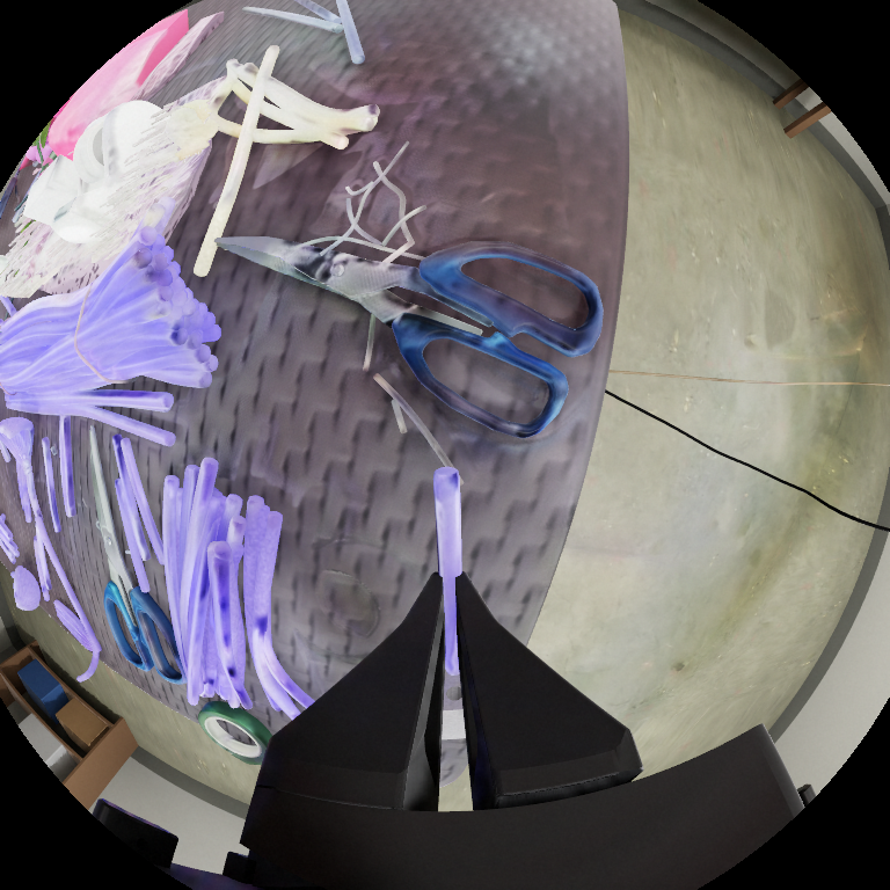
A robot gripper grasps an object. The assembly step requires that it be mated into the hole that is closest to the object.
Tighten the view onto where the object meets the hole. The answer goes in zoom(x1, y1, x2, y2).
zoom(360, 590, 520, 750)
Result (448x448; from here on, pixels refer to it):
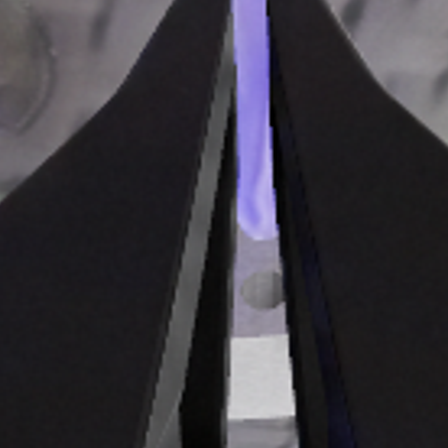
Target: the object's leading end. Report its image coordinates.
[263, 227]
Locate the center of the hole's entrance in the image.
[265, 290]
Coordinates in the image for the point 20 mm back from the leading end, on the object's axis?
[259, 132]
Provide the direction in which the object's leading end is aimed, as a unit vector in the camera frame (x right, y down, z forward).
[0.04, 0.96, 0.28]
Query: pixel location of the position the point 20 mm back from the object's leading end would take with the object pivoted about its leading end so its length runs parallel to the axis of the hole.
[261, 141]
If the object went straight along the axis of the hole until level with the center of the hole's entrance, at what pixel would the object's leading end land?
[264, 323]
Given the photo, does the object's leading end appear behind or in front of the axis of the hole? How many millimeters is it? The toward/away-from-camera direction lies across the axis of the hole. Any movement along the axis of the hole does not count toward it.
6.5 mm in front
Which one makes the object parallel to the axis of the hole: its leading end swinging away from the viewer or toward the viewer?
Away
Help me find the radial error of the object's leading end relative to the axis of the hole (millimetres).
6.5
